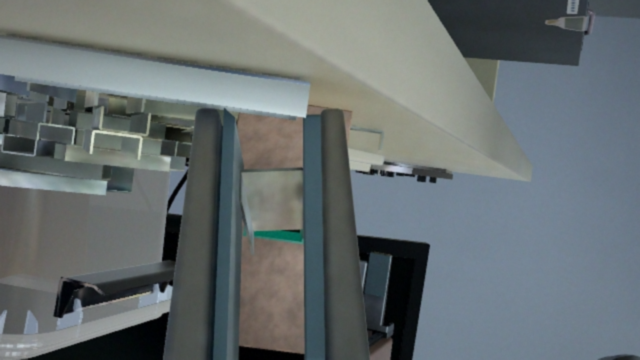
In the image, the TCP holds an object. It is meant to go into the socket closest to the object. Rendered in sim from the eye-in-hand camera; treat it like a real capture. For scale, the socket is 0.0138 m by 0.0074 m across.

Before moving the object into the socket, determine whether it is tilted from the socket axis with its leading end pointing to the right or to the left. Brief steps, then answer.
Leading end at (278, 240)
30 mm back along its center line: (273, 193)
If it were straight, that would be at (278, 259)
The difference has a component of 4.6 px to the left
At about 5.29 px/mm, that's 4.6 / 5.29 = 0.9 mm
Its rear end leans asin(0.9 / 30) = 2° that way, so its leading end points to the right
=> Right
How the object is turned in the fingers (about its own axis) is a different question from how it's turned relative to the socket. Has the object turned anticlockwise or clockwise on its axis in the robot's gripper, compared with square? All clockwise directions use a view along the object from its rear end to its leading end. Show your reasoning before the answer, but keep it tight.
Across its leading end, its midline runs from (251, 241) to (306, 239)
Square in the fingers, that would run from (251, 240) to (306, 240)
So it's rolled about 2° anticlockwise
=> Anticlockwise
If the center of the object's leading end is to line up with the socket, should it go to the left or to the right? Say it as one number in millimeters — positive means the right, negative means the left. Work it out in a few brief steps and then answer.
Leading end at (278, 240), socket at (276, 223)
Gap along the axis ≈ 11.7 mm
Pushed straight in, it lands at (278, 234)
Its miss has a component of 2.2 px to the right
Scale that way ≈ 4.06 px/mm
Offset = 2.2 / 4.06 = 0.5 mm
=> -0.5
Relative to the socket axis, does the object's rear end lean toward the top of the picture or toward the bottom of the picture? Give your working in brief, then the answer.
Leading end at (278, 240)
30 mm back along its center line: (273, 193)
If it were straight, that would be at (278, 259)
The difference has a component of 64.0 px toward the top of the picture
At about 5.27 px/mm, that's 64.0 / 5.27 = 12.1 mm
Its rear end leans asin(12.1 / 30) = 24° that way, so its leading end points toward the bottom of the picture
=> Up
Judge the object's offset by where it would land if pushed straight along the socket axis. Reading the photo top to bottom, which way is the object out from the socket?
Toward the bottom
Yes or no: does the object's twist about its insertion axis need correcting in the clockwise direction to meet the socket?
Yes
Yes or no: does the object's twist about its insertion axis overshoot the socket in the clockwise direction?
No
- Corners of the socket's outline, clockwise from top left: (250, 205), (306, 212), (302, 241), (246, 234)
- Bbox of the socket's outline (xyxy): [246, 205, 306, 241]
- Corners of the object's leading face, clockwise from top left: (251, 228), (305, 226), (306, 252), (251, 254)
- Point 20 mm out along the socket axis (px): (276, 232)
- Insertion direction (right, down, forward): [-0.05, -0.03, 1.00]
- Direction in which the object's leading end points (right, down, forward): [-0.02, 0.38, 0.93]
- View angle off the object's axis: 17°
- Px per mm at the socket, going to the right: 4.1
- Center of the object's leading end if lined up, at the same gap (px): (276, 228)
